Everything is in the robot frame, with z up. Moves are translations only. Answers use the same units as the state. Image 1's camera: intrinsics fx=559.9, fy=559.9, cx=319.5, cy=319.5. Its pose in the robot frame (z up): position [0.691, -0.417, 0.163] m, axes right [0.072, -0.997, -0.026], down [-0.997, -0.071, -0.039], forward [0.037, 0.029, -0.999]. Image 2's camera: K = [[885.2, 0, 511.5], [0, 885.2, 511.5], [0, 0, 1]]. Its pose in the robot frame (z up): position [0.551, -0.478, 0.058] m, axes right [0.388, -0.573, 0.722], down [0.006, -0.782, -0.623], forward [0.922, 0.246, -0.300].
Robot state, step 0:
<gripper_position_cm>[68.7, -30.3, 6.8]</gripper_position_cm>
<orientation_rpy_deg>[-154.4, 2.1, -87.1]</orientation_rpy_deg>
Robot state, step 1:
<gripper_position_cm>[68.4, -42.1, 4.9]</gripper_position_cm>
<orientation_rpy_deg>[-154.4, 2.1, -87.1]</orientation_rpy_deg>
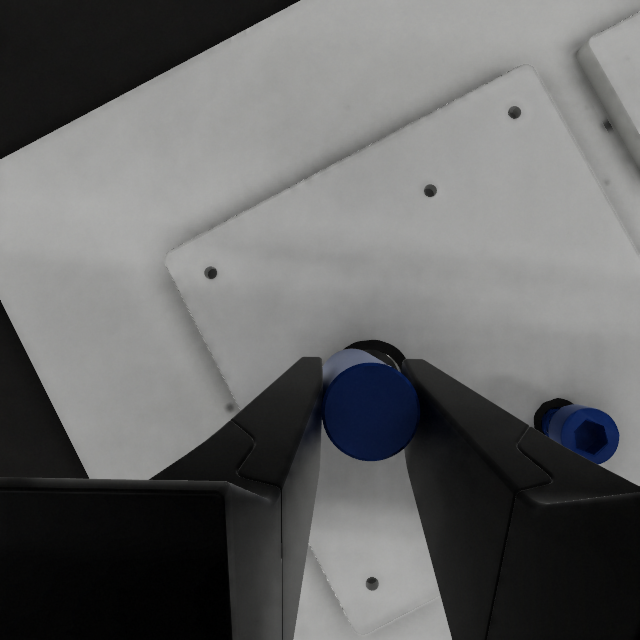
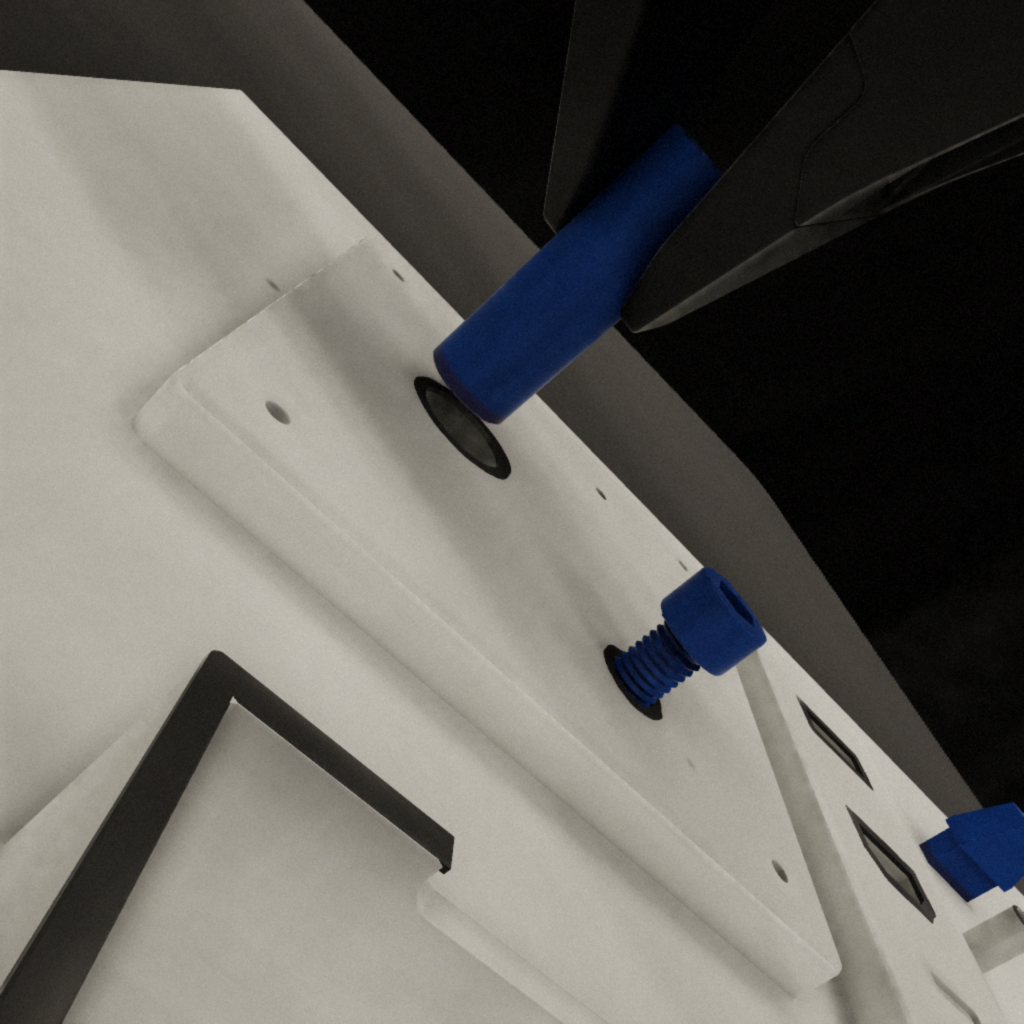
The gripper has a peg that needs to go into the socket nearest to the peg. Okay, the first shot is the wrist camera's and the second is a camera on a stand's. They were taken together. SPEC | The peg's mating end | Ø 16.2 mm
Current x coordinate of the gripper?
68.4

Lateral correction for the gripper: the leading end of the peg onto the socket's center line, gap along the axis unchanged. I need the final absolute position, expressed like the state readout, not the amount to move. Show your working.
Now at [68.4, -42.1, 4.9]
Move by [0.0, -0.5, 0.0]
x: 68.4 + 0.0 = 68.4
y: -42.1 - 0.5 = -42.6
z: 4.9 + 0.0 = 4.9
So: [68.4, -42.6, 4.9]

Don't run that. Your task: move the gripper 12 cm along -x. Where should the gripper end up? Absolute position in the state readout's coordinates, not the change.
[56.4, -42.1, 4.9]
